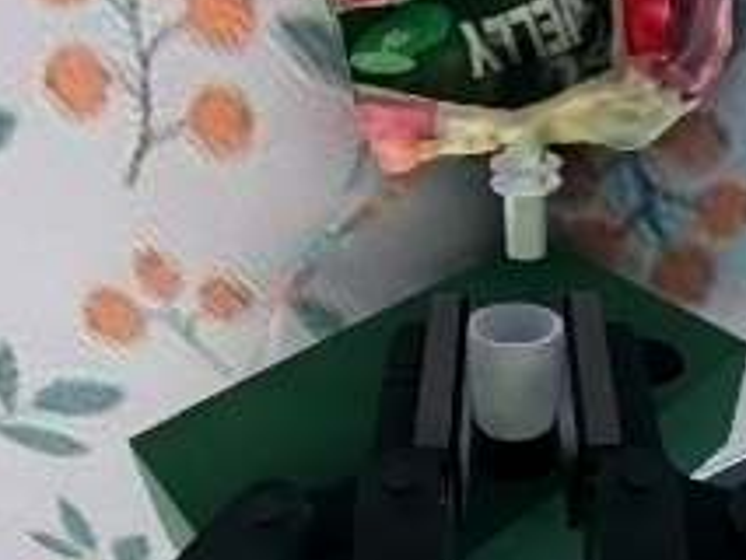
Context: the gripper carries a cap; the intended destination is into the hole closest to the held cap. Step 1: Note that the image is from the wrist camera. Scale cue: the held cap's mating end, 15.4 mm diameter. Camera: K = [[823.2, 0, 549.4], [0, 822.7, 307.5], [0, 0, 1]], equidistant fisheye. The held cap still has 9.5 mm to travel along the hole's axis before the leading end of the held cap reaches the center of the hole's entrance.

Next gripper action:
Swing the cap's back end 8° toward the viewer, pivoting on its leading end. Move the cap 2.0 mm away from the viewer. Then push it straight in.
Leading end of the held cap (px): [514, 421]
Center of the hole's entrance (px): [515, 450]
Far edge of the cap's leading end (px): [514, 399]
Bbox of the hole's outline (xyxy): [473, 422, 557, 481]
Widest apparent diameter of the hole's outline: 84 px
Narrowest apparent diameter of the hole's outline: 59 px
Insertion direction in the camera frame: [-0.03, 0.82, 0.57]
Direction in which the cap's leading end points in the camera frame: [-0.02, 0.89, 0.45]
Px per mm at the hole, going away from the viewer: 3.7
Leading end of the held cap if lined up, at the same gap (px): [515, 413]
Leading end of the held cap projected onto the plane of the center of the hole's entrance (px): [514, 458]
